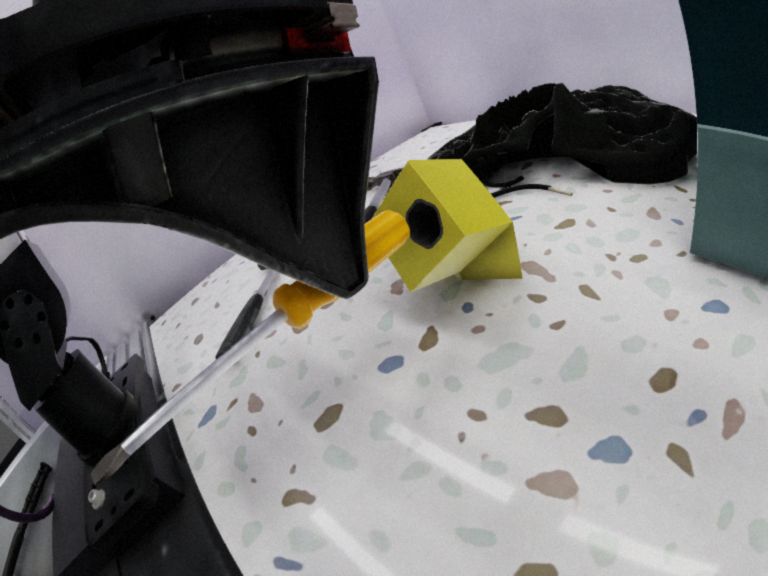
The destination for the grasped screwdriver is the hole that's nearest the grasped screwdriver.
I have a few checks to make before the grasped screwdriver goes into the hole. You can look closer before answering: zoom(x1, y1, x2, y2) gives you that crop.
zoom(290, 130, 510, 350)
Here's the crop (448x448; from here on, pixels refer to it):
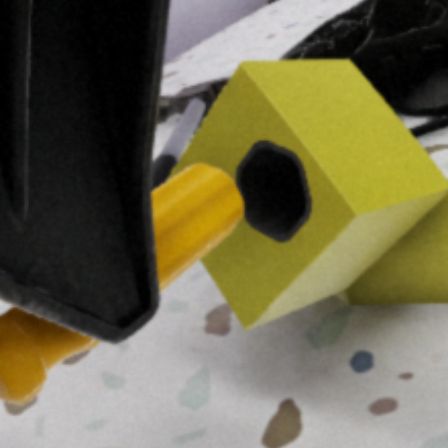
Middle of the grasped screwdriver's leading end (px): [216, 195]
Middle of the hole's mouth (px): [272, 191]
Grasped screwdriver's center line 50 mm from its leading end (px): [58, 317]
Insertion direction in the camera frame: [0.75, -0.28, 0.59]
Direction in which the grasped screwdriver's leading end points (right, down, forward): [0.61, -0.56, 0.55]
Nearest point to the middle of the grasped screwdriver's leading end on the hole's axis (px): [219, 203]
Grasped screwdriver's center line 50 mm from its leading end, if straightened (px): [20, 242]
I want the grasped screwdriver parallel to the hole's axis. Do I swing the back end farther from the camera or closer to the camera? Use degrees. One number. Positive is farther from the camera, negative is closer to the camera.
+3
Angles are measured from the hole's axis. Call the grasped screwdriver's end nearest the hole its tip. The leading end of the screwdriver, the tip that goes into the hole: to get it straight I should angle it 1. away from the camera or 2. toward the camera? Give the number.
2
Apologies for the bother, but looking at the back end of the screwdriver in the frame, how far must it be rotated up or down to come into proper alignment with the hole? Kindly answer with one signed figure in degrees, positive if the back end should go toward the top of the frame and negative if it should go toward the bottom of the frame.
+18°
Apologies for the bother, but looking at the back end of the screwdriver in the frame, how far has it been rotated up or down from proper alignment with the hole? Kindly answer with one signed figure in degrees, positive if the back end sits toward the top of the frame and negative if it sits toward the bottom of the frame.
-18°
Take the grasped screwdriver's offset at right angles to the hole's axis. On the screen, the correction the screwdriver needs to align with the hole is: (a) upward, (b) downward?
(b) downward
